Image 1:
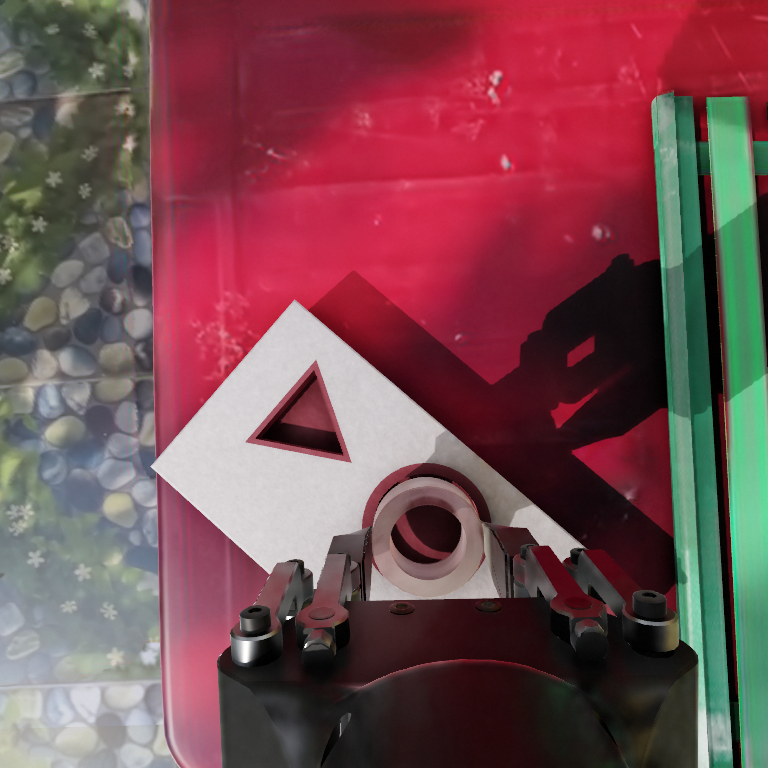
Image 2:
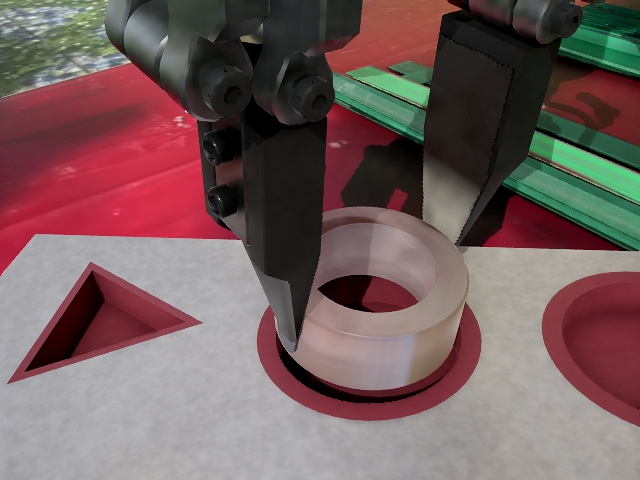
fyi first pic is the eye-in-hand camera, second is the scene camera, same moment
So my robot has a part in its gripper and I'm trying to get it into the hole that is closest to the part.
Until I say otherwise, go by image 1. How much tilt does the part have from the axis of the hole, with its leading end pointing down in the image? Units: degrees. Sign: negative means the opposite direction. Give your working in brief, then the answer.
Leading end at (425, 528)
10 mm back along its center line: (427, 537)
If it were straight, that would be at (426, 533)
The difference has a component of 3.3 px down in the image
At about 2.66 px/mm, that's 3.3 / 2.66 = 1.2 mm
Its back end leans asin(1.2 / 10) = 7° that way, so its leading end points up in the image
Answer: -7
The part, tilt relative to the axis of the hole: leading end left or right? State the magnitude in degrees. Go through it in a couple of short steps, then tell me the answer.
Leading end at (425, 528)
10 mm back along its center line: (427, 537)
If it were straight, that would be at (426, 533)
The difference has a component of 0.7 px right
At about 2.63 px/mm, that's 0.7 / 2.63 = 0.3 mm
Its back end leans asin(0.3 / 10) = 2° that way, so its leading end points left
Answer: Left, 2 degrees
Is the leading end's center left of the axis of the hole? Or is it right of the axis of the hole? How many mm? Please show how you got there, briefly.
Leading end at (425, 528), hole at (426, 528)
Gap along the axis ≈ 4.3 mm
Pushed straight in, it lands at (425, 527)
Its miss has a component of 0.9 px left
Scale that way ≈ 2.47 px/mm
Offset = 0.9 / 2.47 = 0.4 mm
Answer: Left, 0.4 mm
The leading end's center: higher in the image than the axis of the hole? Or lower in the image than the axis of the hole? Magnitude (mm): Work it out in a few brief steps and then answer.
Leading end at (425, 528), hole at (426, 528)
Gap along the axis ≈ 4.3 mm
Pushed straight in, it lands at (425, 527)
Its miss has a component of 1.1 px up in the image
Scale that way ≈ 2.5 px/mm
Offset = 1.1 / 2.5 = 0.4 mm
Answer: Higher, 0.4 mm
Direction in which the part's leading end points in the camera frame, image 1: [0.02, -0.06, 1.00]
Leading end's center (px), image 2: (365, 316)
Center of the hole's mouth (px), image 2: (367, 330)
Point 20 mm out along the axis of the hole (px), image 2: (366, 263)
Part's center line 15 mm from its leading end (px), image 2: (370, 269)
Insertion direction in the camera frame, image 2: [0.05, 0.81, 0.58]
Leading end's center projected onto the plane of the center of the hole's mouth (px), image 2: (365, 330)
